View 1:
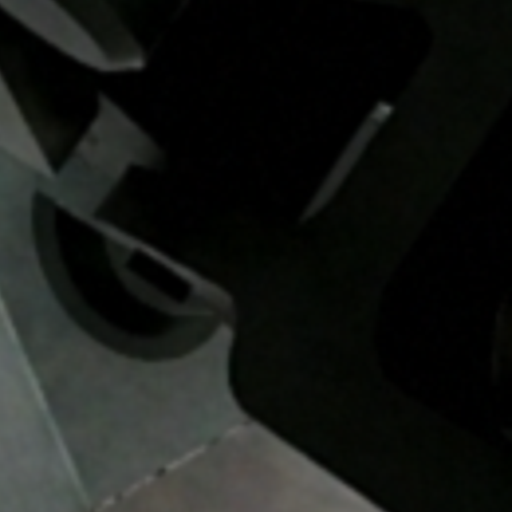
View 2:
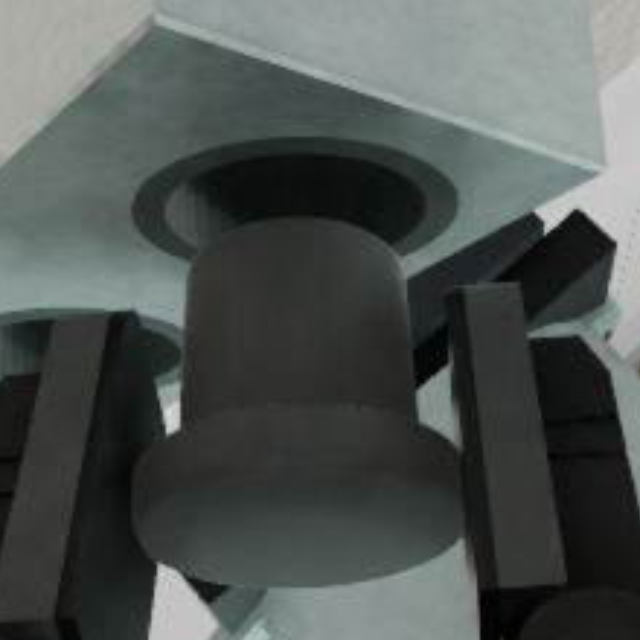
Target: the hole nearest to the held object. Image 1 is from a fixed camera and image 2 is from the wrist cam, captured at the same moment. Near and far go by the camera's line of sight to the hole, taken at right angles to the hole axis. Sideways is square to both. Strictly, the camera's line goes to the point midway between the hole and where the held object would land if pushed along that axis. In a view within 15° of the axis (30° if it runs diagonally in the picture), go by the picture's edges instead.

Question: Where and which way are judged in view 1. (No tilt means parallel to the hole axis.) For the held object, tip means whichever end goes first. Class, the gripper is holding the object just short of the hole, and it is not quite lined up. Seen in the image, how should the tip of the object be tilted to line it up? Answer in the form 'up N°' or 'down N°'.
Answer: down 5°
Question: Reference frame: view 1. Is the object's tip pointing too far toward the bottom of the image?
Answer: No
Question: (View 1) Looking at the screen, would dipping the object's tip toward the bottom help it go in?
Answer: Yes
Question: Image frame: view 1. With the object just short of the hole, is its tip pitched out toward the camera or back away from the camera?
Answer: Back away from the camera
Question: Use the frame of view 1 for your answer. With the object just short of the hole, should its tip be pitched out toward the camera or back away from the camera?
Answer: Out toward the camera
